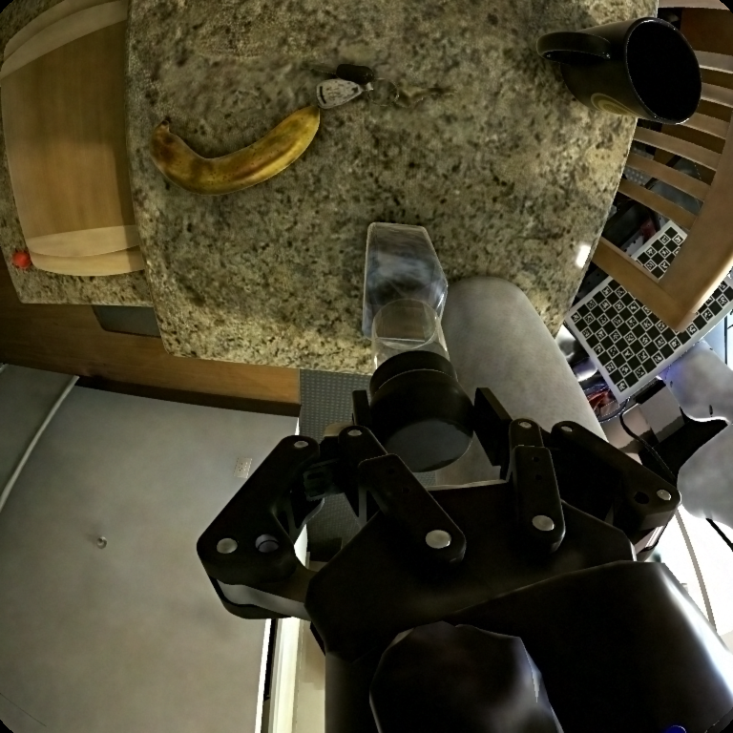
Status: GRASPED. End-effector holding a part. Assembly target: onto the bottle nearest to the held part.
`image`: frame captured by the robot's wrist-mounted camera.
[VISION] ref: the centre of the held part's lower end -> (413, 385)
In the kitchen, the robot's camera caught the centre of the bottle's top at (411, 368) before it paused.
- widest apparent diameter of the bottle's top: 77 px
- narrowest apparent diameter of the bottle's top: 57 px
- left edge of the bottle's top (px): (373, 373)
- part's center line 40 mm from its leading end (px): (425, 444)
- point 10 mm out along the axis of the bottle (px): (412, 381)
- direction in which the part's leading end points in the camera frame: [-0.04, -0.63, 0.77]
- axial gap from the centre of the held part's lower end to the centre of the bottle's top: 11.1 mm
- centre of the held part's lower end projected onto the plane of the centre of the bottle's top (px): (411, 371)

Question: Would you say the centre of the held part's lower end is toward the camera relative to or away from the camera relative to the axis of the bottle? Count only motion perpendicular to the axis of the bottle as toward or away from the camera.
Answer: away

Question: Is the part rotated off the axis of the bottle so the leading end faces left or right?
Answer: left

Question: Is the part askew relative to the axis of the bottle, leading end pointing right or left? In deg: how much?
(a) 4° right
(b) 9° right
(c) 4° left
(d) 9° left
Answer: c
